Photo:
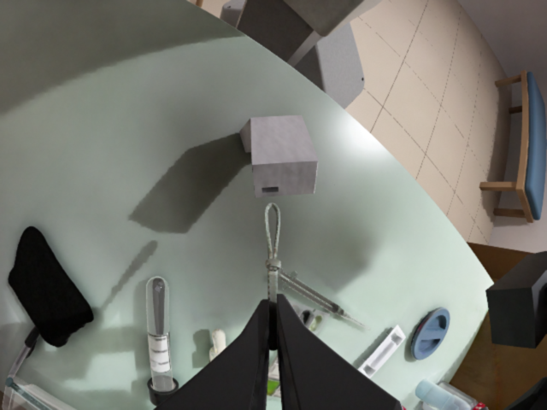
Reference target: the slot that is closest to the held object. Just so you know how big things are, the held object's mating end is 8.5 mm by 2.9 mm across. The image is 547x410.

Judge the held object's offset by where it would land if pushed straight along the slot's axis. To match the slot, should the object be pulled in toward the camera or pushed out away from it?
Pulled in

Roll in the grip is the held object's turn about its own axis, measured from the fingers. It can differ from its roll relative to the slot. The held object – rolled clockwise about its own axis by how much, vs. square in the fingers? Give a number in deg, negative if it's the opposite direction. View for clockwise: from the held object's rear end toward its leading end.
11

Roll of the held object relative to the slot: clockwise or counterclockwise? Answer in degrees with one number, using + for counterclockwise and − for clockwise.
-12

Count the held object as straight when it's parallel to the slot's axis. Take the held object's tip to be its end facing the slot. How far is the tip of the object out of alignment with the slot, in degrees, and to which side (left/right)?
4 degrees, right

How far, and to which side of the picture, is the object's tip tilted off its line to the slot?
4° to the right

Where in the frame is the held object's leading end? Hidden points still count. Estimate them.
(272, 204)

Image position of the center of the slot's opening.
(270, 189)

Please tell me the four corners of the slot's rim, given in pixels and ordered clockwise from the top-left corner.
(261, 187), (278, 186), (278, 191), (262, 192)

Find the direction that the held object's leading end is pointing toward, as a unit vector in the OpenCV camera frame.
[-0.01, -0.72, 0.69]

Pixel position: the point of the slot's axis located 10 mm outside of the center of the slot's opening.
(271, 201)

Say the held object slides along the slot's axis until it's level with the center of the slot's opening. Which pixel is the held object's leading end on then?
(271, 195)

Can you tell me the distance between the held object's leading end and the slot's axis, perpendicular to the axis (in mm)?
5.2 mm
